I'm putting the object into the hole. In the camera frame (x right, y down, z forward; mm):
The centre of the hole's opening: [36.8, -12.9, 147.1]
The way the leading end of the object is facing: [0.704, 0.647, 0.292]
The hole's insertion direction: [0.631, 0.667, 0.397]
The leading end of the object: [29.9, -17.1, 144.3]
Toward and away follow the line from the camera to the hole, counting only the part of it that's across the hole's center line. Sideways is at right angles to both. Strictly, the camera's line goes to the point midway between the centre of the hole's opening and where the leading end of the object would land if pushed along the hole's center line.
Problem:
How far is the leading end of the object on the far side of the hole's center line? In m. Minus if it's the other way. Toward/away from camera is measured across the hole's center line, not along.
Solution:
0.000
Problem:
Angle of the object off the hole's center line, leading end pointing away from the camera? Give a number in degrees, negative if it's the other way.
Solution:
-5
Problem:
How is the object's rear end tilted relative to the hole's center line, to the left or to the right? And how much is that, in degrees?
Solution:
left, 5°
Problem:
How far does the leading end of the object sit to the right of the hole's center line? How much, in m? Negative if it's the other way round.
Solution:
-0.002
